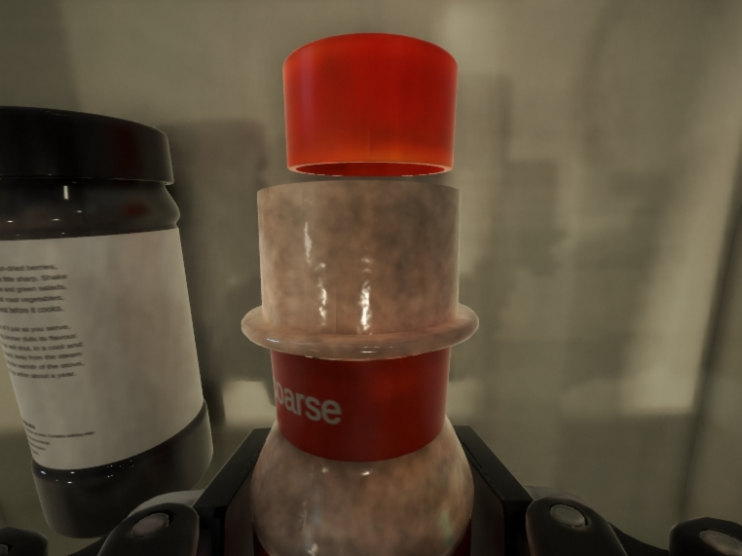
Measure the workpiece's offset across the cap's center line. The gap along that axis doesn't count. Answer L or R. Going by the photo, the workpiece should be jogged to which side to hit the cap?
R
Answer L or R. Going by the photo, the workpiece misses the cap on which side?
L
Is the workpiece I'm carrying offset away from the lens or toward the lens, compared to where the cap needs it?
It's offset toward the lens.
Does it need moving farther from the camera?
Yes.
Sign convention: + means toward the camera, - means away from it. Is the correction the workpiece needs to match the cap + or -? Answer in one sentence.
The correction is -.
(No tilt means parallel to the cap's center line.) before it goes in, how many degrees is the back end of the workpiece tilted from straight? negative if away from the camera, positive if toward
+6°
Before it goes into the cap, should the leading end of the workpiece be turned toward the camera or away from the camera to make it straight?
toward
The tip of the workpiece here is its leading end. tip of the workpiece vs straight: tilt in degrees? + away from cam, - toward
+6°
